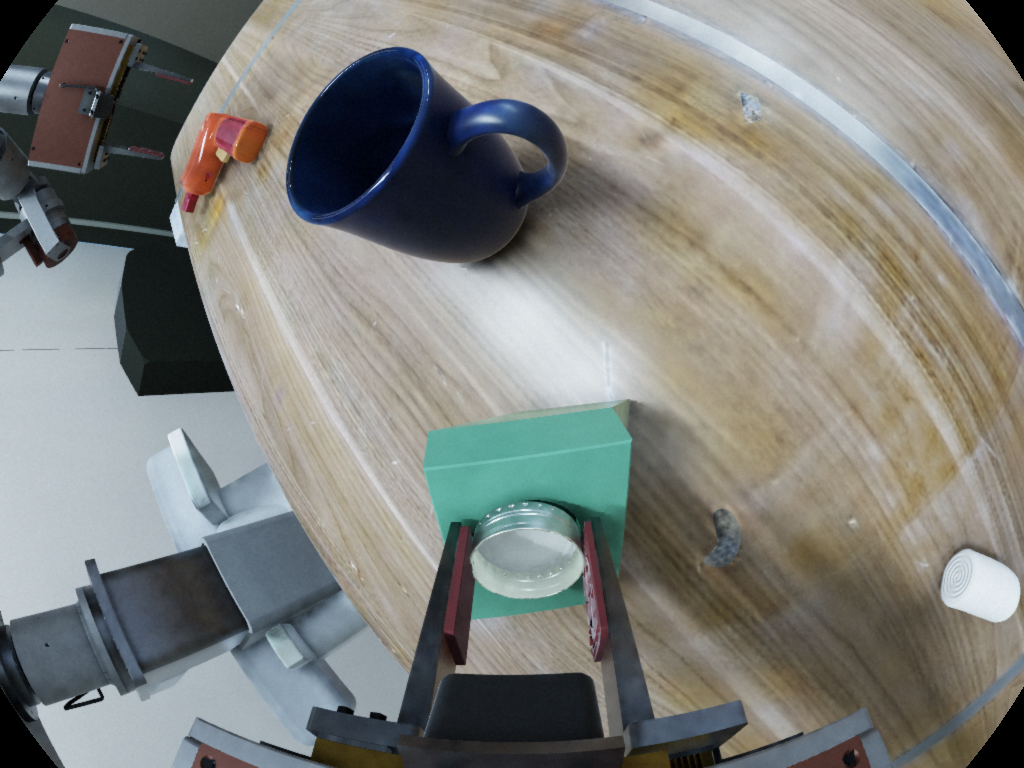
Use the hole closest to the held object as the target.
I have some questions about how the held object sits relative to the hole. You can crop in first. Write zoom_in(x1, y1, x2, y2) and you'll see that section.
zoom_in(400, 430, 600, 630)
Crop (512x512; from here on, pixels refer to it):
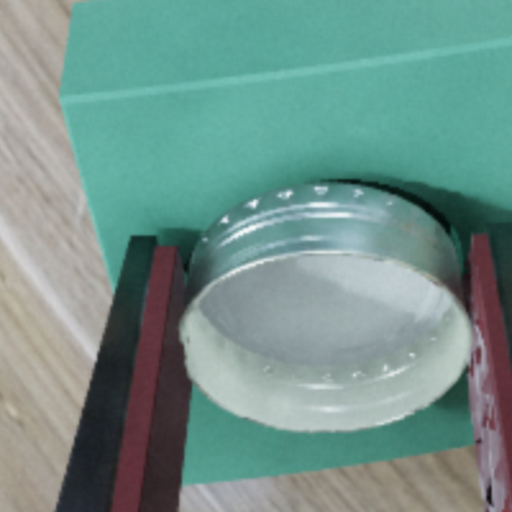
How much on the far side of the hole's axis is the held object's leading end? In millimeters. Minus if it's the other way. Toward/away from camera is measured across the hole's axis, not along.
-4.0
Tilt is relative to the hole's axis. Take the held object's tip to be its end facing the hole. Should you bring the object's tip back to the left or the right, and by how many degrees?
The left, 6.7°
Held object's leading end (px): (324, 278)
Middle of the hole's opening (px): (324, 284)
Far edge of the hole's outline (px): (338, 369)
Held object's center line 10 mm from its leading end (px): (324, 331)
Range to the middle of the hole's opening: 15.5 cm
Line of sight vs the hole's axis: 47.2°
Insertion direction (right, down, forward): [-0.10, -0.42, 0.90]
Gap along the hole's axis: 2.4 mm
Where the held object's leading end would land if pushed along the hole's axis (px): (322, 266)
